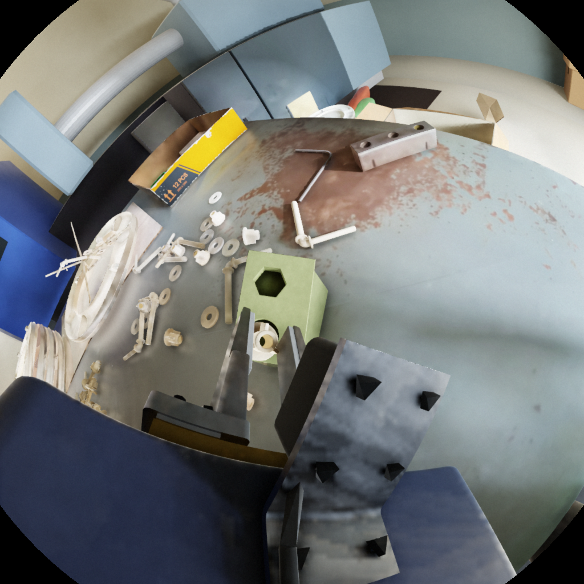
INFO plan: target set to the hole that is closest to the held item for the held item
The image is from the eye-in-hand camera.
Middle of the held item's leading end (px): (259, 341)
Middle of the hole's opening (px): (261, 336)
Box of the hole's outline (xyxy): [243, 318, 278, 353]
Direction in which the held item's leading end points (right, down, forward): [-0.34, 0.19, 0.92]
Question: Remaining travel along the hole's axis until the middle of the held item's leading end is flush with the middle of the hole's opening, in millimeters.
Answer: Can't tell exactly when looking along the axis: about 11 to 30 mm. A side view would settle it.
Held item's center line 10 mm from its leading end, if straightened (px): (257, 341)
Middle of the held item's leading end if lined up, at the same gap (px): (258, 335)
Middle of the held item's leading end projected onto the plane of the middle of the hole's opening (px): (261, 341)
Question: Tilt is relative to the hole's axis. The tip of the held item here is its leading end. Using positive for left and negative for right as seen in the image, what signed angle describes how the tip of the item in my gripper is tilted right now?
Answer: 18°
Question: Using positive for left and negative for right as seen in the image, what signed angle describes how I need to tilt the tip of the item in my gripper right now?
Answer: -18°
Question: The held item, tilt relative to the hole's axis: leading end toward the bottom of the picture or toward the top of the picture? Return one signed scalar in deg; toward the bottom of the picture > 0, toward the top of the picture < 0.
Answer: +1
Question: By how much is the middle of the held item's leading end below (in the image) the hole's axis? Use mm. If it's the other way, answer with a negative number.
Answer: +3.5
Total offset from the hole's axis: 3.6 mm
